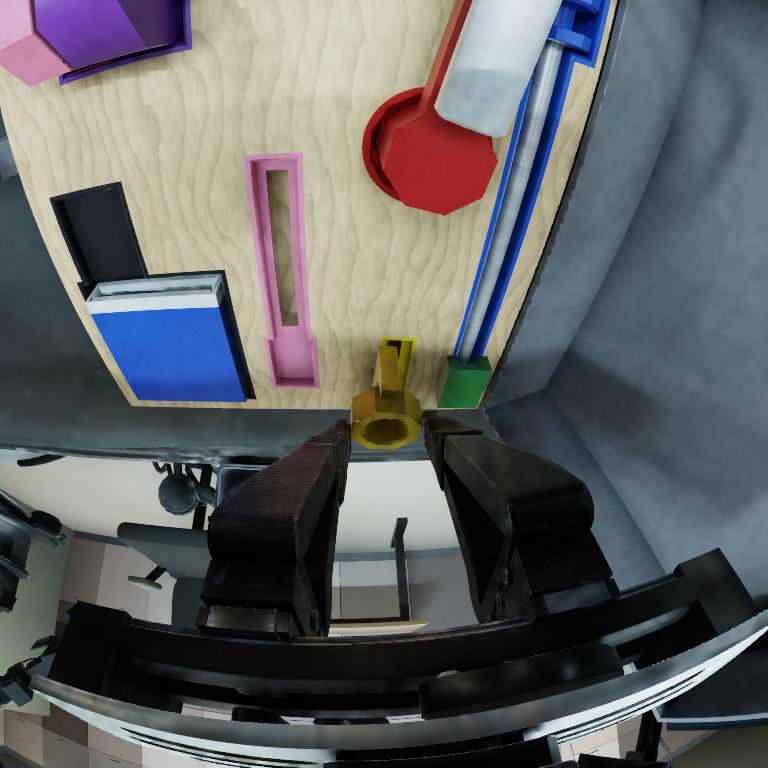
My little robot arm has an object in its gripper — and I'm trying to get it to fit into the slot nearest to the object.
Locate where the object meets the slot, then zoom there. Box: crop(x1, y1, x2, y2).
crop(320, 310, 460, 450)
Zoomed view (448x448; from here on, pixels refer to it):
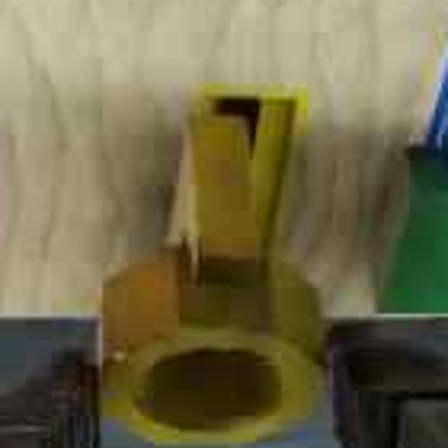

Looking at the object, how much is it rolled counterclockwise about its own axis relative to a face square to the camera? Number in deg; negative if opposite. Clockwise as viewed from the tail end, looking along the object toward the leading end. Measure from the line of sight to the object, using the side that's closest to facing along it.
-9.8

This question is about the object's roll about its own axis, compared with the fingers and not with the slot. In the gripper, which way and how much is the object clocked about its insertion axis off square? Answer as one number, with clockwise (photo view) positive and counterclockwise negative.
8.7°

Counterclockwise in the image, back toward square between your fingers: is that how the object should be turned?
Yes

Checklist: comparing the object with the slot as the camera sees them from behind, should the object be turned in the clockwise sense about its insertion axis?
No

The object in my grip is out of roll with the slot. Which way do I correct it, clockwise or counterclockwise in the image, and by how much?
Counterclockwise, by 2.8°.
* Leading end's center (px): [199, 210]
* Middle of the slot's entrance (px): [239, 204]
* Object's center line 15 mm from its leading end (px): [205, 302]
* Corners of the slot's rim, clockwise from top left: [216, 99], [295, 100], [258, 292], [191, 292]
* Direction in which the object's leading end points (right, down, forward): [-0.05, -0.78, 0.63]
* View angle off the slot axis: 49.8°

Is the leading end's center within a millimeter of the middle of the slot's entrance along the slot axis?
Yes
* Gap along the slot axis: 0.7 mm
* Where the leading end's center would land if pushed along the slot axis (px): [198, 206]
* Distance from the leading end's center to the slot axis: 5.3 mm
